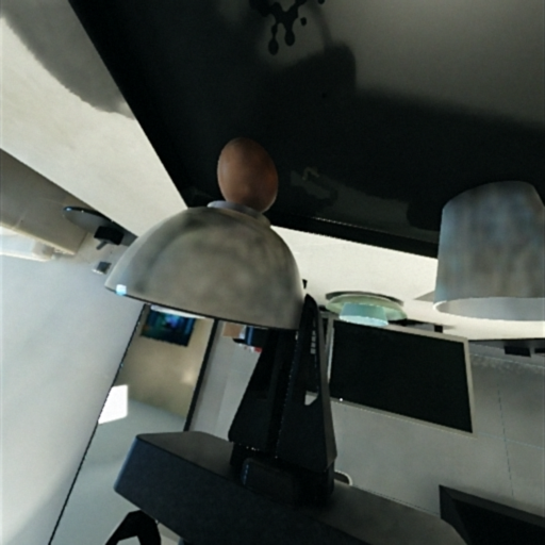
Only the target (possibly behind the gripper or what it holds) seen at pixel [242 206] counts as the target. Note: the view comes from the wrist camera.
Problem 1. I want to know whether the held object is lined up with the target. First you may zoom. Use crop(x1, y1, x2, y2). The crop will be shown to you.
crop(160, 170, 310, 320)
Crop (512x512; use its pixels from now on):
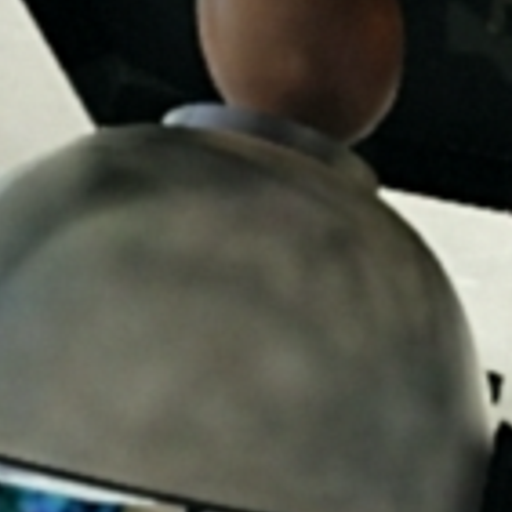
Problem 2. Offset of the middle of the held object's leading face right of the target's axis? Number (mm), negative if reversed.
0.6
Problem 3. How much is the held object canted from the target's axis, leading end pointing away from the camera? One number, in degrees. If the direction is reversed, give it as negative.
-9
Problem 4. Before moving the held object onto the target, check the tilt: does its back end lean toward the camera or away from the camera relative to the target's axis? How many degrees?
9° away
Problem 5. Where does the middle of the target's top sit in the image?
[282, 123]
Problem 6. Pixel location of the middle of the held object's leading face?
[274, 164]
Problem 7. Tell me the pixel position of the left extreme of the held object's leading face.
[163, 127]
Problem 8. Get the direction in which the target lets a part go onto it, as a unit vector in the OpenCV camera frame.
[0.19, -0.93, 0.31]
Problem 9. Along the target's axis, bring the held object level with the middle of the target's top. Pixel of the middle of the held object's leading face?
[285, 125]
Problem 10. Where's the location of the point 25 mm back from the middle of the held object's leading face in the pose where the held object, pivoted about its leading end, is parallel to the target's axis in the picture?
[243, 273]
